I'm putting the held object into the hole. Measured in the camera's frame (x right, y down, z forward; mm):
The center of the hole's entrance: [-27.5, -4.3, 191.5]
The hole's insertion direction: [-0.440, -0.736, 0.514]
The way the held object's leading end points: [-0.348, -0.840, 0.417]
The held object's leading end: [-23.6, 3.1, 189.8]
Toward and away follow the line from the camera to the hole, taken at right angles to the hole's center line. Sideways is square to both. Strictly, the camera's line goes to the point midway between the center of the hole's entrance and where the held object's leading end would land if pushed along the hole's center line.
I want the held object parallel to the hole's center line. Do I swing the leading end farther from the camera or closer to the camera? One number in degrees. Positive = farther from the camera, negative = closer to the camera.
7

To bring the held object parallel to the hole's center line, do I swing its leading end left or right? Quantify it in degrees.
7 deg left

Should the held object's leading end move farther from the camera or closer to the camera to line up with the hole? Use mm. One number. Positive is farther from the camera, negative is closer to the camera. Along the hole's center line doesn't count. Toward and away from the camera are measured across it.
-2.9
